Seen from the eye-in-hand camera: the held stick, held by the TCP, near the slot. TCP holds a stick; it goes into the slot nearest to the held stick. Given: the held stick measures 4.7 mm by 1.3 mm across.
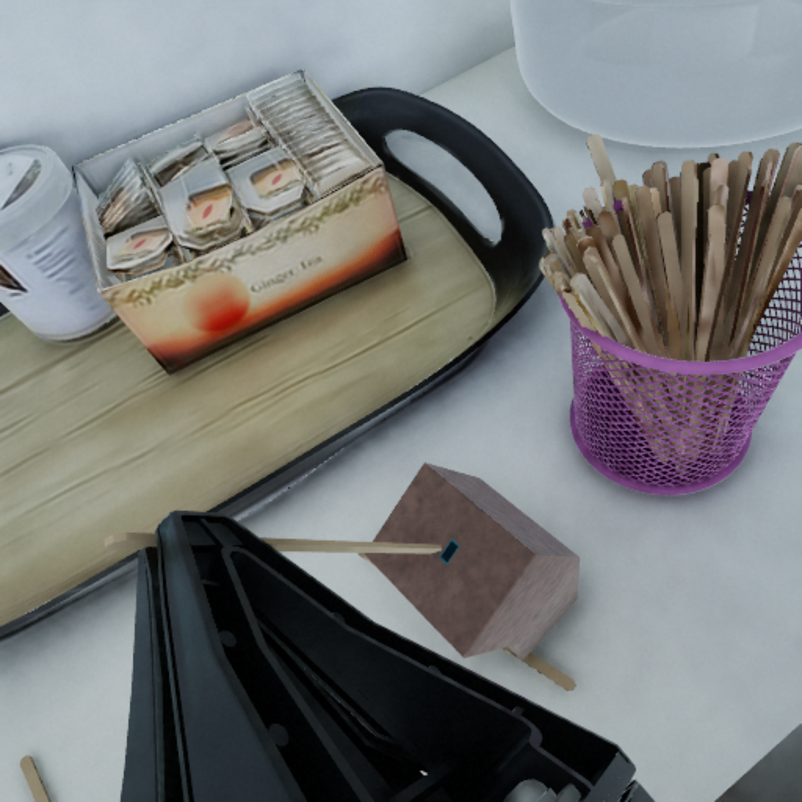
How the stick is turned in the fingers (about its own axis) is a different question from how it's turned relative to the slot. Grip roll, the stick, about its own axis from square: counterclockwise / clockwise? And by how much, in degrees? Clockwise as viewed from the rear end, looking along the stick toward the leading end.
Hard to tell from this view: probably between 35.0° clockwise and 6.0° clockwise. I'd look again from closer, or from another side.
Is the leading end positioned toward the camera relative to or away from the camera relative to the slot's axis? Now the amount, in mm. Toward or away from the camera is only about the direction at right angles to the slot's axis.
0 mm
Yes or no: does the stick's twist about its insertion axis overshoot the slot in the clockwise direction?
Yes
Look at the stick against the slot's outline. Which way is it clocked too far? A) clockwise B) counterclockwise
A
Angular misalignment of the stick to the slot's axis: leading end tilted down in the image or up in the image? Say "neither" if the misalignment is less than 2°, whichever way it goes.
neither
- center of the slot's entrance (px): (449, 551)
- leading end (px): (437, 549)
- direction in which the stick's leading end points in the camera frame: [0.53, 0.21, 0.82]
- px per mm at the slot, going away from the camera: 2.8
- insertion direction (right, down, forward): [0.53, 0.23, 0.82]
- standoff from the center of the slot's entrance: 9 mm
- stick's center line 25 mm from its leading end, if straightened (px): (393, 546)
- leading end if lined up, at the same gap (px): (436, 551)
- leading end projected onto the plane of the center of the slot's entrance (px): (450, 549)
